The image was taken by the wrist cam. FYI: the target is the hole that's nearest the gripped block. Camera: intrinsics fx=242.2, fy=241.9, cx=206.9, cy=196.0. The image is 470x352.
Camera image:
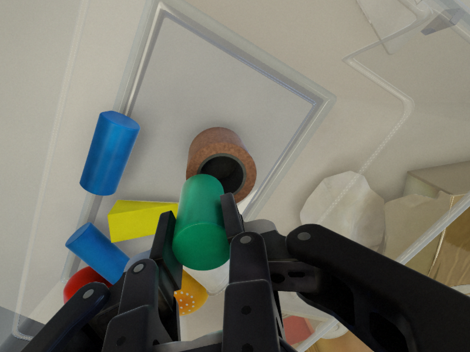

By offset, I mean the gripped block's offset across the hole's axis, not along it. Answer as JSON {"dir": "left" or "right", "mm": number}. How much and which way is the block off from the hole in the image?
{"dir": "left", "mm": 14.1}

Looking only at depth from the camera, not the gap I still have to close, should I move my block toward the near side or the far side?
Toward the near side.

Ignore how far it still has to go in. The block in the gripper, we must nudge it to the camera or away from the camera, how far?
To the camera, 6.9 mm.

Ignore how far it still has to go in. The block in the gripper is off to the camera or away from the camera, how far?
Away from the camera, 6.9 mm.
